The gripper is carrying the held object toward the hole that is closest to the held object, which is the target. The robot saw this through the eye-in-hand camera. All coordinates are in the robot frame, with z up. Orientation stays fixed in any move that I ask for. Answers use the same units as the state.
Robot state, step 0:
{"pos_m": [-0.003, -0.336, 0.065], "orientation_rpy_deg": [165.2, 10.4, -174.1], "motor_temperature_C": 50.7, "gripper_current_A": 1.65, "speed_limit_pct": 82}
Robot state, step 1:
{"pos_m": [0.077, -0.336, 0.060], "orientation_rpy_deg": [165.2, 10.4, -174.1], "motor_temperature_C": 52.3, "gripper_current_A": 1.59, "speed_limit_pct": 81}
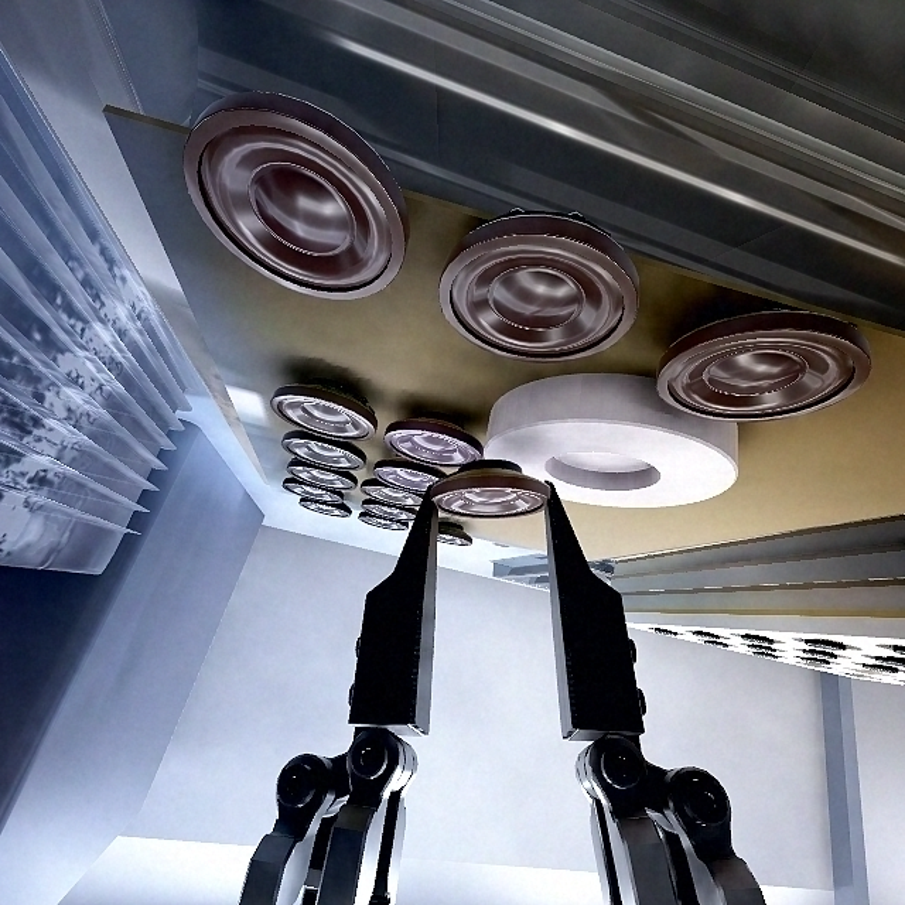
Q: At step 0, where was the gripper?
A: [-0.003, -0.336, 0.065]

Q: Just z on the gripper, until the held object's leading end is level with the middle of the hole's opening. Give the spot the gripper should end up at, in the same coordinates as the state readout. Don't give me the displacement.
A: [0.077, -0.336, 0.053]

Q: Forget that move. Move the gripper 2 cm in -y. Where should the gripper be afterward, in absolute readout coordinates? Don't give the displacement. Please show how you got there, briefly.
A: Now at [0.077, -0.336, 0.060]
Move by [0.000, -0.020, 0.000]
x: 0.077 + 0.000 = 0.077
y: -0.336 - 0.020 = -0.356
z: 0.060 + 0.000 = 0.060
Final answer: [0.077, -0.356, 0.060]

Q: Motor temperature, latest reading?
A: 52.3 C
